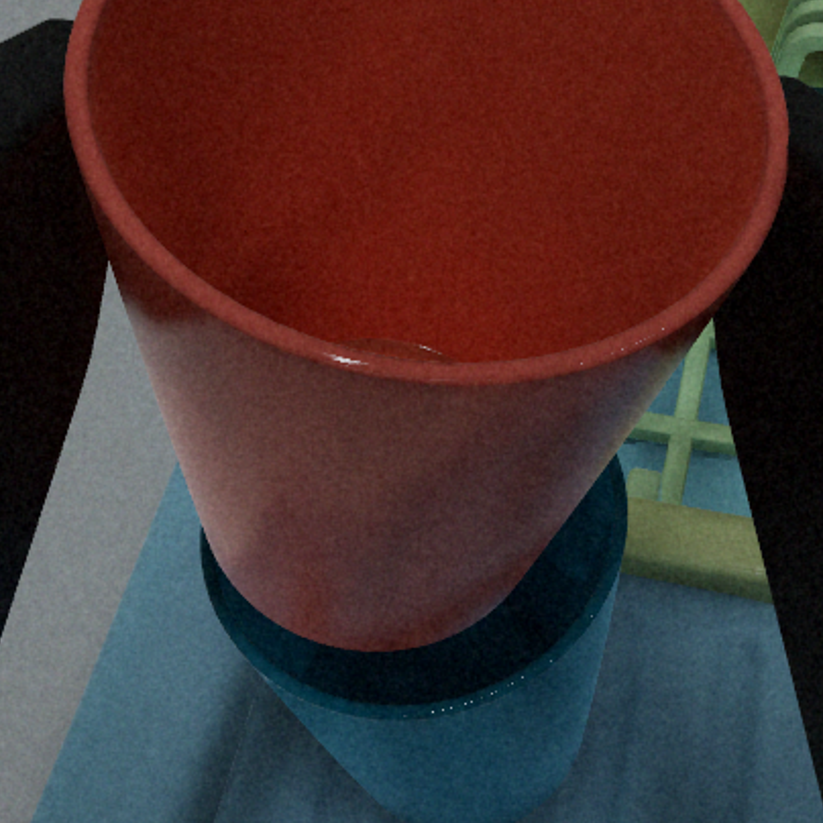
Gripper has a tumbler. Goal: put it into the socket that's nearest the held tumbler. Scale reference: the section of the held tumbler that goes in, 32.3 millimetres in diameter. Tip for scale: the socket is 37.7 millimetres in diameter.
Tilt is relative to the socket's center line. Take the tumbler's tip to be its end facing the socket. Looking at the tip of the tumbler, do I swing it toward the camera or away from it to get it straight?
Toward

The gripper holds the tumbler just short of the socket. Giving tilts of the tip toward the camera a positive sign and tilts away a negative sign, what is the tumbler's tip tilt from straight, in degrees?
-7°

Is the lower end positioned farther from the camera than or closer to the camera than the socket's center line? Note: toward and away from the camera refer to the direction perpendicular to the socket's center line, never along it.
closer

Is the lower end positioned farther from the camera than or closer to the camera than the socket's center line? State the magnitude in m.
closer, 0.001 m

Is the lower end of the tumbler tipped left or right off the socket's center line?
left

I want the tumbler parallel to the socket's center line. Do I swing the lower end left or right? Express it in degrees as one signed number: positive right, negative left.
11

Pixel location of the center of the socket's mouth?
(412, 507)

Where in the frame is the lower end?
(375, 488)

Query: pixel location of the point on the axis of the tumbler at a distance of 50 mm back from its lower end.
(434, 107)

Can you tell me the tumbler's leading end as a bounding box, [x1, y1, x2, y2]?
[200, 343, 544, 655]

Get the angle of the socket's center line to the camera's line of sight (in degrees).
30°

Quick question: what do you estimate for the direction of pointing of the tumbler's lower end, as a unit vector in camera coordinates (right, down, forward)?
[-0.14, 0.55, 0.82]

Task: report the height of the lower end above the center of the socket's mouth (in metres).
0.008 m

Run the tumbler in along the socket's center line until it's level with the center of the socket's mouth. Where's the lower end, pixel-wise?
(387, 527)

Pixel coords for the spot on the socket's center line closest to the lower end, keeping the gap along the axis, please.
(401, 467)

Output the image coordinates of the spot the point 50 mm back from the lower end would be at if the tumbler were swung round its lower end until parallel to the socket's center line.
(247, 69)
